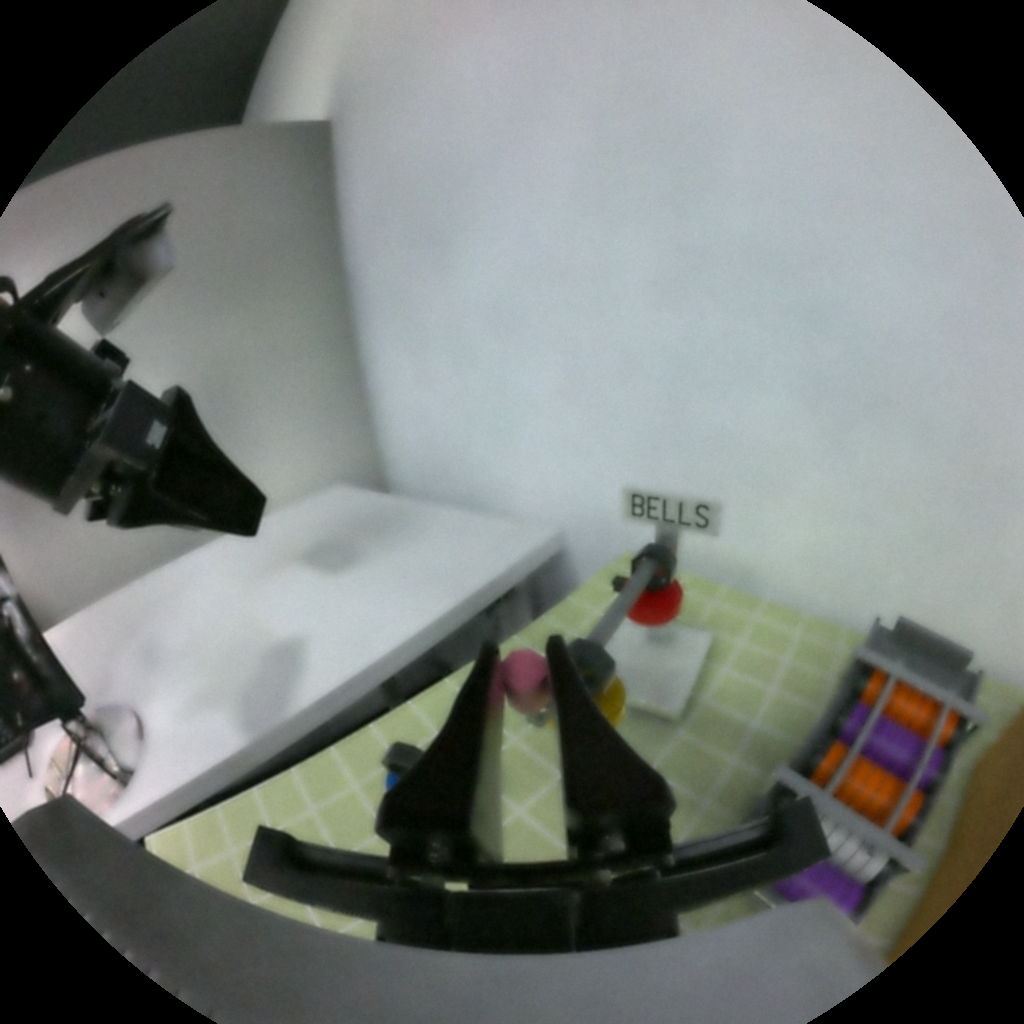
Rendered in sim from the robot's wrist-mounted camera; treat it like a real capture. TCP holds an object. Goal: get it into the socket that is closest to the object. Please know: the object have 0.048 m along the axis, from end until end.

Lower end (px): (532,719)
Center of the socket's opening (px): (542,705)
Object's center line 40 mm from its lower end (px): (525,679)
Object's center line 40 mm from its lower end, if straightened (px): (521,656)
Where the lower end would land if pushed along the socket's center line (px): (532,723)

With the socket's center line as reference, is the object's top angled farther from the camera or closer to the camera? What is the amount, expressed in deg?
Closer, 15 degrees

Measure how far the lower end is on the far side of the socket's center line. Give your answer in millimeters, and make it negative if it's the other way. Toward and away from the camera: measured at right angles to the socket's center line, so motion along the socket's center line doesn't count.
-9.2

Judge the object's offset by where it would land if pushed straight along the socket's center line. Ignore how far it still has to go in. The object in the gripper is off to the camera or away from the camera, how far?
To the camera, 9.2 mm.
